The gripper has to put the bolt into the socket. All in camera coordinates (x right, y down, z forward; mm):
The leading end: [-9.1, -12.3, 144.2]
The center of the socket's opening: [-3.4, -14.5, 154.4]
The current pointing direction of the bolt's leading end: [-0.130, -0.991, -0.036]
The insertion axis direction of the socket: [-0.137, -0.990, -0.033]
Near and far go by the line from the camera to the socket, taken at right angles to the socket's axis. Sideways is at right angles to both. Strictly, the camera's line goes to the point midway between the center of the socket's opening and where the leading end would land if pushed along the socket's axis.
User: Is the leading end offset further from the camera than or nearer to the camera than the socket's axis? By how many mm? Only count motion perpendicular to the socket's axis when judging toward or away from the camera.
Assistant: Nearer, 10.0 mm
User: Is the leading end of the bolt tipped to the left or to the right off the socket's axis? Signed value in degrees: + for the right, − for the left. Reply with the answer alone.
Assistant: 0
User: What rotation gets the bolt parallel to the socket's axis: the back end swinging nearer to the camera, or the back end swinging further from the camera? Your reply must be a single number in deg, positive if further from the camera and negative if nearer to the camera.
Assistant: 0
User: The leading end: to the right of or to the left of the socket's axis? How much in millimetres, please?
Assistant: Left, 6.2 mm
